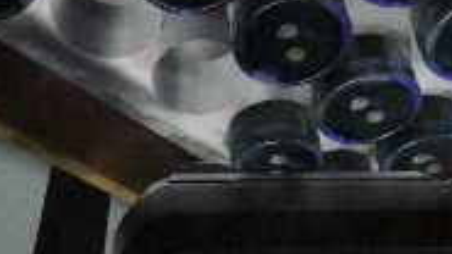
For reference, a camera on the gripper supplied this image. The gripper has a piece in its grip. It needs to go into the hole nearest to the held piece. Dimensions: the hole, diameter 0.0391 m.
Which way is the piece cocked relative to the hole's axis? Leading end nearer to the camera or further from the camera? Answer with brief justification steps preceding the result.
Leading end at (204, 191)
10 mm back along its center line: (205, 216)
If it were straight, that would be at (205, 215)
The difference has a component of 1.0 px further from the camera
At about 1.62 px/mm, that's 1.0 / 1.62 = 0.6 mm
Its tail end leans asin(0.6 / 10) = 3° that way, so its leading end points nearer to the camera
Final answer: nearer
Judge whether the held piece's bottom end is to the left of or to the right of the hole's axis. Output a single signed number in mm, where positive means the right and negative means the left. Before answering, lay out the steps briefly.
Leading end at (204, 191), hole at (201, 80)
Gap along the axis ≈ 46.3 mm
Pushed straight in, it lands at (202, 98)
Its miss has a component of 0.3 px to the right
Scale that way ≈ 2.51 px/mm
Offset = 0.3 / 2.51 = 0.1 mm
Final answer: 0.1
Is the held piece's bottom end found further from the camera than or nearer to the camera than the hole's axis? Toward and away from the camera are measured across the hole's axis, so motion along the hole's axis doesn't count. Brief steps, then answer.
Leading end at (204, 191), hole at (201, 80)
Gap along the axis ≈ 46.3 mm
Pushed straight in, it lands at (202, 98)
Its miss has a component of 17.8 px further from the camera
Scale that way ≈ 1.82 px/mm
Offset = 17.8 / 1.82 = 9.8 mm
Final answer: further
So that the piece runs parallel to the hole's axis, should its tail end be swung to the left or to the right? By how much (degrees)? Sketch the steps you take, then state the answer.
Leading end at (204, 191)
10 mm back along its center line: (205, 216)
If it were straight, that would be at (205, 215)
The difference has a component of 0.4 px to the left
At about 2.95 px/mm, that's 0.4 / 2.95 = 0.1 mm
Its tail end leans asin(0.1 / 10) = 1° that way, so its leading end points to the right
Final answer: right, 1°
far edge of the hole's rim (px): (202, 115)
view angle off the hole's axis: 43°
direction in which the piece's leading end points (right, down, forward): [0.01, -0.80, 0.60]
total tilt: 4°
